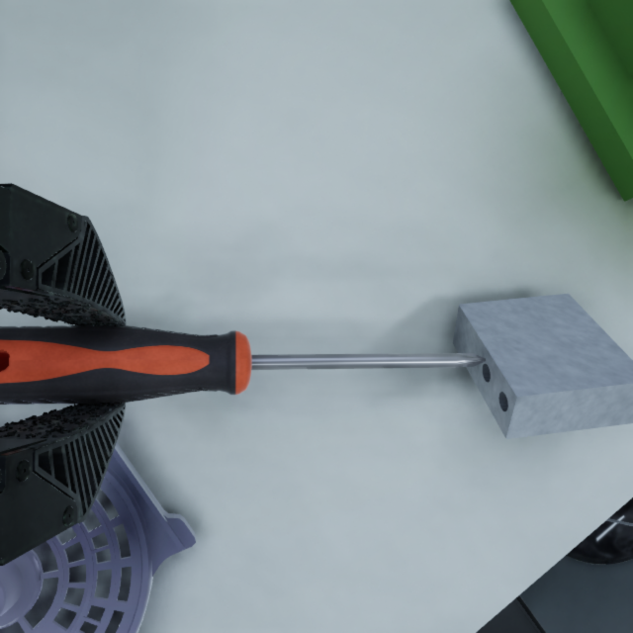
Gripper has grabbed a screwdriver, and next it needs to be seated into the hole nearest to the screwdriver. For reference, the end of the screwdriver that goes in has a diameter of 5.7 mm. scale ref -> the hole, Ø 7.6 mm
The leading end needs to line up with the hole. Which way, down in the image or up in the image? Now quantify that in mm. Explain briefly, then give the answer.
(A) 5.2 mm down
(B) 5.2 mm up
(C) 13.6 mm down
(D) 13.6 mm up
Leading end at x=484, y=359, hole at x=486, y=372
Gap along the axis ≈ 0.7 mm
Pushed straight in, it lands at x=486, y=359
Its miss has a component of 13.1 px up in the image
Scale that way ≈ 2.53 px/mm
Offset = 13.1 / 2.53 = 5.2 mm
Final answer: A
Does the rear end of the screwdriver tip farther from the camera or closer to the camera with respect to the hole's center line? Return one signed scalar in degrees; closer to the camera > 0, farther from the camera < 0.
+4
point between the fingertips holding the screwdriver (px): x=109, y=363
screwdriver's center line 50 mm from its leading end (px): x=362, y=361
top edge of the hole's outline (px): x=484, y=363
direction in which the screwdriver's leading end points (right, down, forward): [0.99, 0.00, 0.16]
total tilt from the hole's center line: 7°
